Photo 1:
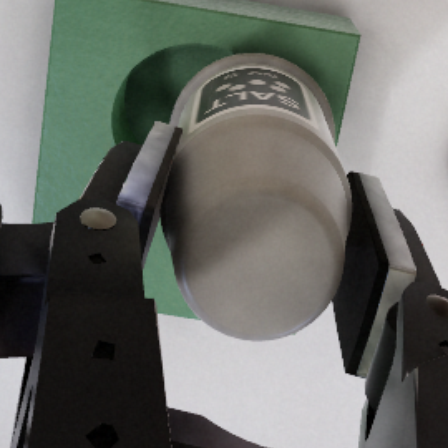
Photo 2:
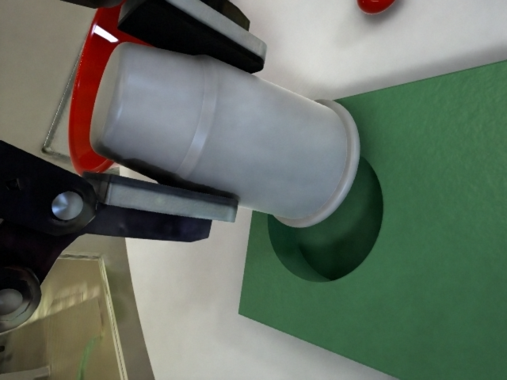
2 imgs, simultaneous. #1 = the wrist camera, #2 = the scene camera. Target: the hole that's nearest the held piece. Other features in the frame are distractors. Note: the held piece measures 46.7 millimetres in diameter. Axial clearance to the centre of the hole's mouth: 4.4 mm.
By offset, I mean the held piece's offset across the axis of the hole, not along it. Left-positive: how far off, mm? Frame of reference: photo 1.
-16.3 mm

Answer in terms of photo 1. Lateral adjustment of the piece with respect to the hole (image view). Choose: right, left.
Left

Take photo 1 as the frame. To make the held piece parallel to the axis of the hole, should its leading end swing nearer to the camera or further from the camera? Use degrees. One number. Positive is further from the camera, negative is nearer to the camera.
-7.4

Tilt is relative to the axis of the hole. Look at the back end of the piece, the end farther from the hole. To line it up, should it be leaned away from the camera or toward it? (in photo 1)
Away
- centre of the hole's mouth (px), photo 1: [195, 125]
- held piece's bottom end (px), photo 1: [251, 132]
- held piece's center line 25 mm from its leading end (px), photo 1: [253, 164]
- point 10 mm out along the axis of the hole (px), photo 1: [192, 140]
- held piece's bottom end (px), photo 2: [309, 164]
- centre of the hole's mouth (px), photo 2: [317, 210]
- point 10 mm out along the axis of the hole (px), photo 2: [299, 206]
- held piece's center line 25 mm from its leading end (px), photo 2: [253, 146]
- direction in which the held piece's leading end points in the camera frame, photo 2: [0.80, 0.20, 0.56]
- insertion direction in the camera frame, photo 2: [0.72, 0.19, 0.66]
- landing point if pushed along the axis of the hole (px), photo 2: [316, 167]
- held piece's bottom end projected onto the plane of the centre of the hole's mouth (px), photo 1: [252, 125]
